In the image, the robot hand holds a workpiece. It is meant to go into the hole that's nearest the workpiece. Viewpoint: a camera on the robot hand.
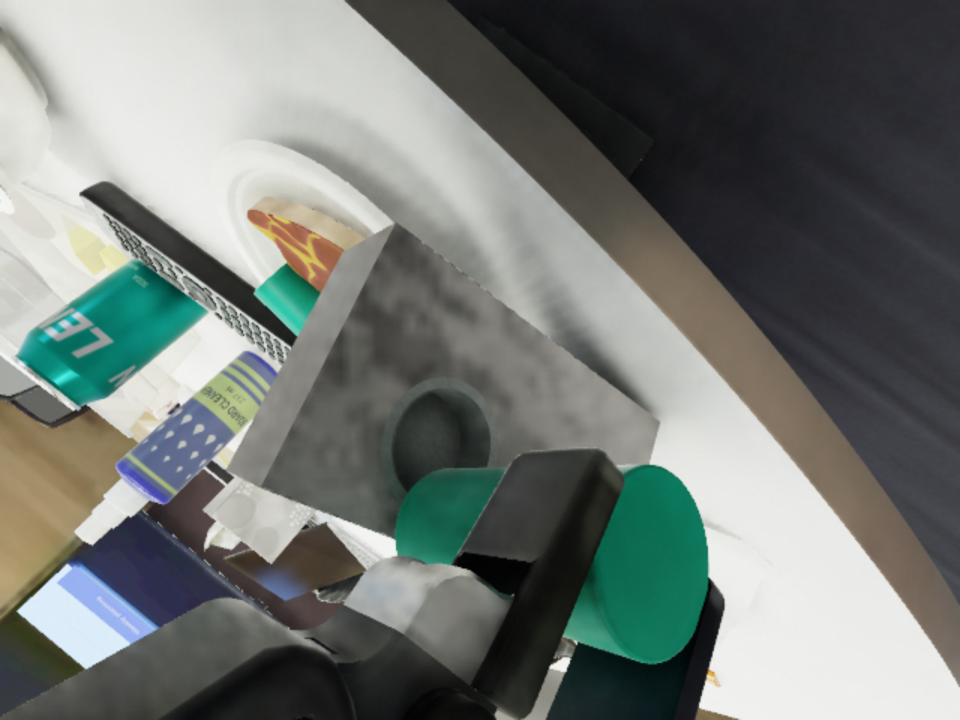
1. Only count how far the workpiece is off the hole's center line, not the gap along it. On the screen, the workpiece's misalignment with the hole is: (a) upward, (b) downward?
(b) downward
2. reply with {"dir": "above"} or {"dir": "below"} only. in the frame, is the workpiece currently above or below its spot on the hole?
{"dir": "below"}
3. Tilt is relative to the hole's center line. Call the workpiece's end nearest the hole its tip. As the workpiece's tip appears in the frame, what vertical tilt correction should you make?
Tip tilted up
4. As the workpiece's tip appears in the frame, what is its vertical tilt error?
Tip tilted down
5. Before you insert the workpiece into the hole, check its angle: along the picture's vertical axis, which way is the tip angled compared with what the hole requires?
Down
